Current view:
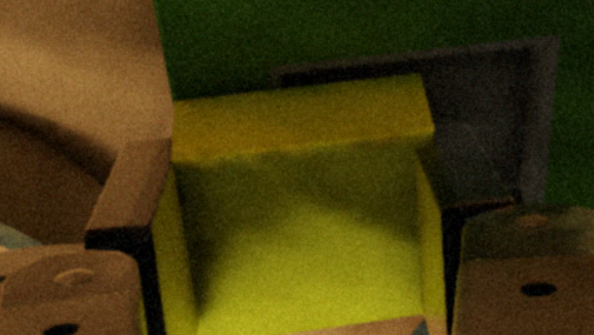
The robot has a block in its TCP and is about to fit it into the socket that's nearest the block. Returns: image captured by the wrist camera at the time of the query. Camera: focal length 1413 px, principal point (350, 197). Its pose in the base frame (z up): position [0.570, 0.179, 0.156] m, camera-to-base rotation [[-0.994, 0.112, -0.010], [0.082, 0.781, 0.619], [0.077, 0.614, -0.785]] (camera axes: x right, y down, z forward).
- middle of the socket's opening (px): (412, 159)
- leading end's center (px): (300, 178)
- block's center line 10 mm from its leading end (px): (304, 223)
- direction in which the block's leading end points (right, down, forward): [-0.08, -0.54, 0.84]
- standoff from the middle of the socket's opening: 2 mm
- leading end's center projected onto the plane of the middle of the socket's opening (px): (299, 169)
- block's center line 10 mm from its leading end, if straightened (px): (304, 230)

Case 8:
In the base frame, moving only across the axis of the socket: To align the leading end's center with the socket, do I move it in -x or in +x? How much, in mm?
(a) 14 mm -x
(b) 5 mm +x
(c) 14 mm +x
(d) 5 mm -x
a

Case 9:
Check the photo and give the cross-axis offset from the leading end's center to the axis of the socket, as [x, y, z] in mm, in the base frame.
[-14.1, 0.4, 0.0]

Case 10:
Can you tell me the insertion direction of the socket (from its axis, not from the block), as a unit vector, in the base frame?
[0.00, 0.00, -1.00]

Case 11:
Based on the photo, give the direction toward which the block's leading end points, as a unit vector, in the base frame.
[0.01, 0.09, -1.00]

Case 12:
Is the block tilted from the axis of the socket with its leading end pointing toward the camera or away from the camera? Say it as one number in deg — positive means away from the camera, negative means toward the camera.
5.2

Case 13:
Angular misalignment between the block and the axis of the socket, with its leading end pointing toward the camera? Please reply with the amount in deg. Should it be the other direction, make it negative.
-5.2
